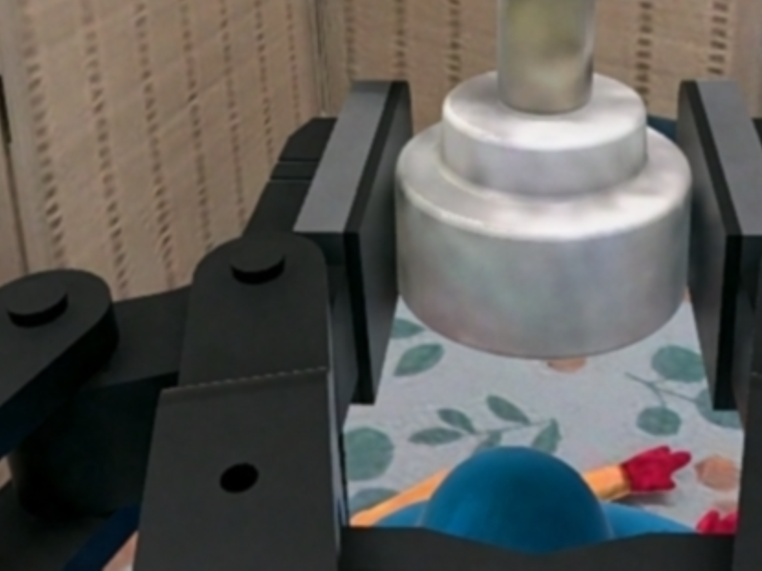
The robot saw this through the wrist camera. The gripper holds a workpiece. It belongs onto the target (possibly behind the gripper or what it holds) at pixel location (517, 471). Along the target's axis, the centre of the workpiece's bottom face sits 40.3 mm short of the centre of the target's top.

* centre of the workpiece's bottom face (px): [540, 277]
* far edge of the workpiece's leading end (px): [542, 209]
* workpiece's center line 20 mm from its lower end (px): [543, 131]
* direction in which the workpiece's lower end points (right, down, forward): [-0.01, 0.94, 0.33]
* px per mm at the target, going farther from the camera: 4.8
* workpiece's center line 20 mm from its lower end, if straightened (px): [546, 132]
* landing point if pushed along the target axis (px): [529, 530]
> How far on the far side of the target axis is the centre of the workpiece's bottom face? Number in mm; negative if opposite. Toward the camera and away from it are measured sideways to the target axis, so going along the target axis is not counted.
-11.2
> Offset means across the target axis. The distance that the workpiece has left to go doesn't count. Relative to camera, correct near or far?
Far
